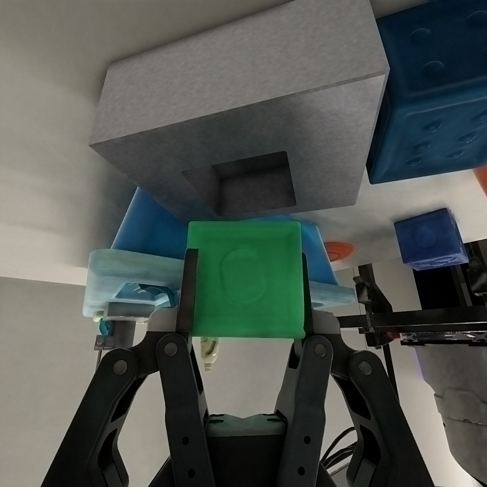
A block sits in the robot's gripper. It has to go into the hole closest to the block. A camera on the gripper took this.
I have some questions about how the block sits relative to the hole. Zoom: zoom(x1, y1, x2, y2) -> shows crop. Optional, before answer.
zoom(110, 90, 370, 350)
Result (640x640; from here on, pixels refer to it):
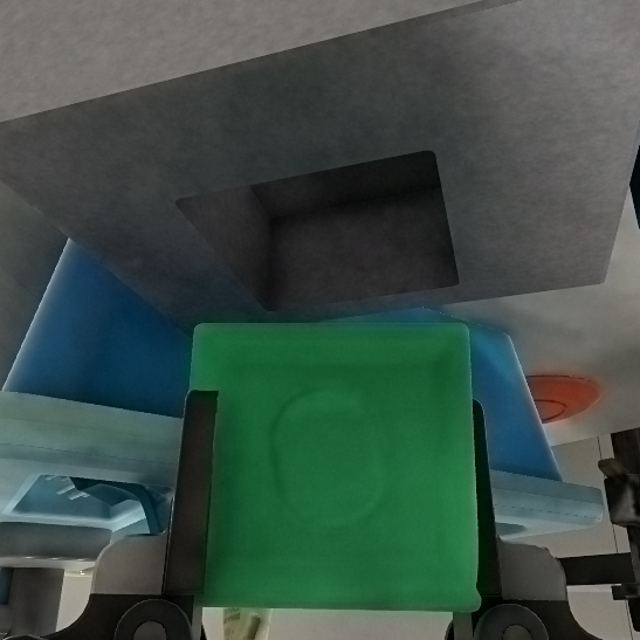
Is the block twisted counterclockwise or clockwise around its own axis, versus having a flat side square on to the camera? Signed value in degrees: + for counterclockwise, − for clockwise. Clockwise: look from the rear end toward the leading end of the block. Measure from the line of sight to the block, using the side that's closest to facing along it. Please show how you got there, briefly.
Across its leading end, its midline runs from (221, 362) to (450, 362)
Square to the camera, that would run from (220, 360) to (449, 364)
So it's rolled about 2° counterclockwise
Final answer: 2
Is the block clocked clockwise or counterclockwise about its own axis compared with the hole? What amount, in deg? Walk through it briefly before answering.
Across its leading end, its midline runs from (221, 362) to (450, 362)
Matched to the hole, that would run from (229, 370) to (450, 353)
So it's rolled about 14° clockwise
Final answer: Clockwise, 14°
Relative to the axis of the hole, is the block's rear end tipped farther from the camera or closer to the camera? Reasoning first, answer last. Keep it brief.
If it were straight, the block would be seen about 68° from end-on
It's seen about 72° from end-on
Its rear end leans 72 - 68 = 4° farther from the camera, so its leading end points closer to the camera
Final answer: Farther
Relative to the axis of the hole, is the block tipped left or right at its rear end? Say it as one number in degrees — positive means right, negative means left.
-1
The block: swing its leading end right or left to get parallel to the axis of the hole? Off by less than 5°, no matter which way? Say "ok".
ok
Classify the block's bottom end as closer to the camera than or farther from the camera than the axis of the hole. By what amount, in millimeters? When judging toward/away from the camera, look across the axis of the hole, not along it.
Farther, 8.8 mm
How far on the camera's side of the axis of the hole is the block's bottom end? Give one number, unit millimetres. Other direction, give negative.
-8.8
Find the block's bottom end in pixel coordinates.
(334, 362)
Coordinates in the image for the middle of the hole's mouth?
(332, 247)
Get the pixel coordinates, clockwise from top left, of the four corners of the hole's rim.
(171, 200), (434, 148), (460, 285), (266, 312)
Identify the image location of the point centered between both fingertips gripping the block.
(332, 399)
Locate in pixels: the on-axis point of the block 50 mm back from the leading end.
(331, 583)
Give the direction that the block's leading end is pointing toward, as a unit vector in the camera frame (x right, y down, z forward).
[0.02, -0.96, 0.28]
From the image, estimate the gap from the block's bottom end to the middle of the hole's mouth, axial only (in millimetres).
26.0 mm
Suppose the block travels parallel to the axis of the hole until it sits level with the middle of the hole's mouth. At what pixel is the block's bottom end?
(333, 266)
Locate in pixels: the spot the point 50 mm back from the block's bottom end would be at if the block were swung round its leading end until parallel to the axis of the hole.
(336, 583)
